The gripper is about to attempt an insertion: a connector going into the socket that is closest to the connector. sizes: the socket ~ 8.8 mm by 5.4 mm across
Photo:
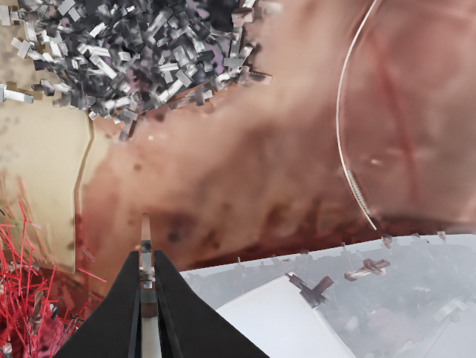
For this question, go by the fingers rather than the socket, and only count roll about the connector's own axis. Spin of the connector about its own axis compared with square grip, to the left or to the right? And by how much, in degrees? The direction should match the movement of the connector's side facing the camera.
left, 1°
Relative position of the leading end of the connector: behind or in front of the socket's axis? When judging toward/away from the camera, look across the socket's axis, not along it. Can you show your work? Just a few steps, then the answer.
Leading end at x=147, y=286, socket at x=146, y=296
Gap along the axis ≈ 2.2 mm
Pushed straight in, it lands at x=147, y=291
Its miss has a component of 5.2 px away from the viewer
Scale that way ≈ 2.25 px/mm
Offset = 5.2 / 2.25 = 2.3 mm
So: behind
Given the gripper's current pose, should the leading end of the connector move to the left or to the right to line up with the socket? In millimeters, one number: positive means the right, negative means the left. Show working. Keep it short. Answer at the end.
Leading end at x=147, y=286, socket at x=146, y=296
Gap along the axis ≈ 2.2 mm
Pushed straight in, it lands at x=147, y=291
Its miss has a component of 1.3 px to the right
Scale that way ≈ 2.69 px/mm
Offset = 1.3 / 2.69 = 0.5 mm
So: -0.5
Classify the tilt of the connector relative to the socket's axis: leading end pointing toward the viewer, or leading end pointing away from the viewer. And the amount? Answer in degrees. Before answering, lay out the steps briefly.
Leading end at x=147, y=286
10 mm back along its center line: x=146, y=265
If it were straight, that would be at x=147, y=265
The difference has a component of 0.5 px away from the viewer
At about 2.06 px/mm, that's 0.5 / 2.06 = 0.2 mm
Its rear end leans asin(0.2 / 10) = 1° that way, so its leading end points toward the viewer
So: toward, 1°
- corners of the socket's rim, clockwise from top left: x=135, y=290, x=158, y=290, x=159, y=302, x=134, y=303
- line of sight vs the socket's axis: 42°
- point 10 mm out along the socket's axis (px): x=146, y=275
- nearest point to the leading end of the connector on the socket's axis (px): x=146, y=292
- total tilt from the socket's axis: 2°
